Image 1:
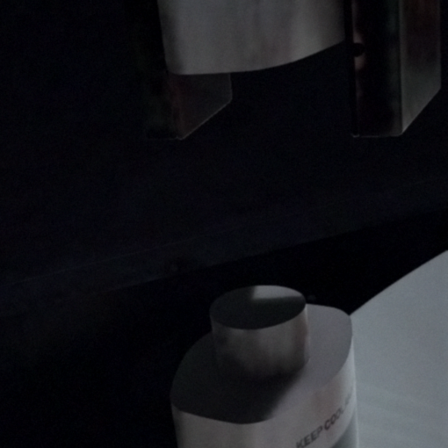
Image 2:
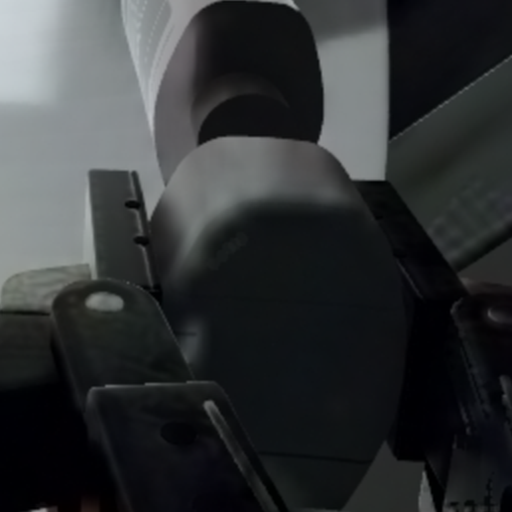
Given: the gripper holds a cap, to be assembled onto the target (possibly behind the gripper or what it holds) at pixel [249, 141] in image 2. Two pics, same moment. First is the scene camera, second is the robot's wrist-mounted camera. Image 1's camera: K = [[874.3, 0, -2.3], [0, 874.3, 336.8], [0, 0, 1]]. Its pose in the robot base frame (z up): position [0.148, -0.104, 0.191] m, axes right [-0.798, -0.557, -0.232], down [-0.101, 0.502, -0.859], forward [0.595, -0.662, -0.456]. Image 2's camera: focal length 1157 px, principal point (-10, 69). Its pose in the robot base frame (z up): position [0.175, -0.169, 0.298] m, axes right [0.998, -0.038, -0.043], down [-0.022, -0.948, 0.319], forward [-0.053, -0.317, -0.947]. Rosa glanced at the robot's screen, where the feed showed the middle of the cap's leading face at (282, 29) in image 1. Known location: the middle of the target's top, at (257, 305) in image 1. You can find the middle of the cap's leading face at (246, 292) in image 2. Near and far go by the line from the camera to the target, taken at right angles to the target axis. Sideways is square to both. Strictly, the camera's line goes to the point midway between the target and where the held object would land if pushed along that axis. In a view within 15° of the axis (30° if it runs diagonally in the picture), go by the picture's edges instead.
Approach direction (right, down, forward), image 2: [0.04, -0.32, 0.95]
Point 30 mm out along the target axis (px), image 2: (282, 216)
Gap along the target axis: 51.3 mm
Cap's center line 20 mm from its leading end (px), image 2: (275, 376)
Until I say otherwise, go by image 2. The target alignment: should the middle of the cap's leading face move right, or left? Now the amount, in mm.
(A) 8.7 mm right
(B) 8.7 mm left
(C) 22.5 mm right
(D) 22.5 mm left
A
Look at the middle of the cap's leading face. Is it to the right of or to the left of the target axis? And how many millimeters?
Left, 8.7 mm
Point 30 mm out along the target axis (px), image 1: (240, 158)
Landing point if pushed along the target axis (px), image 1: (304, 307)
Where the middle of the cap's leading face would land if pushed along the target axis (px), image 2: (197, 147)
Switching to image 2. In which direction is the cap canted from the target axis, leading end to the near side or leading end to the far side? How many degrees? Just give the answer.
Far side, 0.2°
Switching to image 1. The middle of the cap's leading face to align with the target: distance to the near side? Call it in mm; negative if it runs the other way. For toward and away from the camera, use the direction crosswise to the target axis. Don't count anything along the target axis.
-2.5
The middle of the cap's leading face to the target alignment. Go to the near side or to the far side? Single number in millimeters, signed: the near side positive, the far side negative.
-2.5
